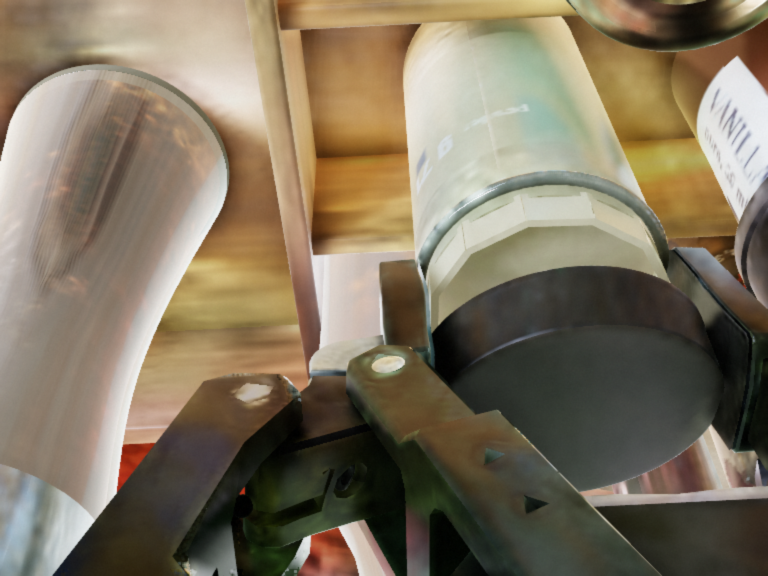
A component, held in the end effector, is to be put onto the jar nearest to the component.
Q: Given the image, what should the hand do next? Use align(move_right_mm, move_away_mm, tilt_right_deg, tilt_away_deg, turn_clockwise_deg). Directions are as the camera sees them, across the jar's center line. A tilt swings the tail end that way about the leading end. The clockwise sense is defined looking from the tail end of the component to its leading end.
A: align(0.3, -2.6, 0, -8, 0)

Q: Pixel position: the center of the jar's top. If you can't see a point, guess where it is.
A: (548,315)

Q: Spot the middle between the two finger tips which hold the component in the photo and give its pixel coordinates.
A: (536,295)

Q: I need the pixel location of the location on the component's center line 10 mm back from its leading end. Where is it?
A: (570,412)

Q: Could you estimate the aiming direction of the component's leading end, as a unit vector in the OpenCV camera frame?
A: [-0.06, -0.74, 0.67]

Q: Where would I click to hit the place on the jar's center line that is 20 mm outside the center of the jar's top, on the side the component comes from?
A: (567,396)

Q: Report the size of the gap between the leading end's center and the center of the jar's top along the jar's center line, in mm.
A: 9.9

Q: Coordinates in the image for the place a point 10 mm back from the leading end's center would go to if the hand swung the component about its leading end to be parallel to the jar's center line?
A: (568,406)

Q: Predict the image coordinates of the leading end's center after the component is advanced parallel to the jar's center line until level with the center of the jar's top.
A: (549,326)

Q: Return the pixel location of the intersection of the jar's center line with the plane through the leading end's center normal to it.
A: (557,353)
